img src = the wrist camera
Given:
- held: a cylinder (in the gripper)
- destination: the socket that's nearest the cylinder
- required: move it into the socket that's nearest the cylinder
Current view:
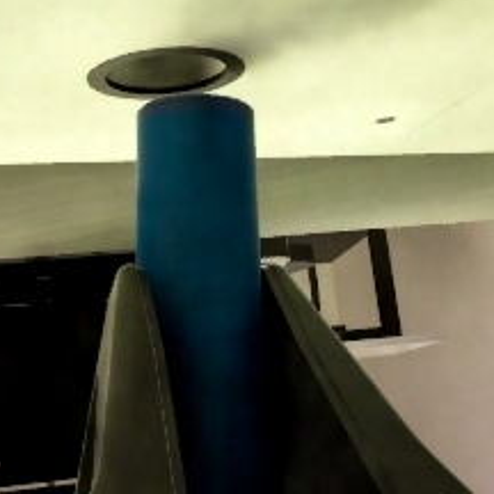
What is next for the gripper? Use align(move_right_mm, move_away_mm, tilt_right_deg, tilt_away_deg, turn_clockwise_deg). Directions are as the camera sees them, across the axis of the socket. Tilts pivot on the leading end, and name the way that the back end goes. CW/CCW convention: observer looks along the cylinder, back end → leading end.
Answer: align(-3.5, 2.9, 4, 1, 0)
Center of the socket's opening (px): (166, 75)
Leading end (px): (195, 111)
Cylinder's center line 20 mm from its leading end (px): (198, 259)
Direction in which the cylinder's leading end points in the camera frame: [-0.03, -0.93, 0.37]
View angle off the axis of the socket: 71°
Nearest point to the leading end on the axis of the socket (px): (170, 119)
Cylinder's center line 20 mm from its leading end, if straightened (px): (209, 259)
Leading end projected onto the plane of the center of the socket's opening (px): (191, 66)
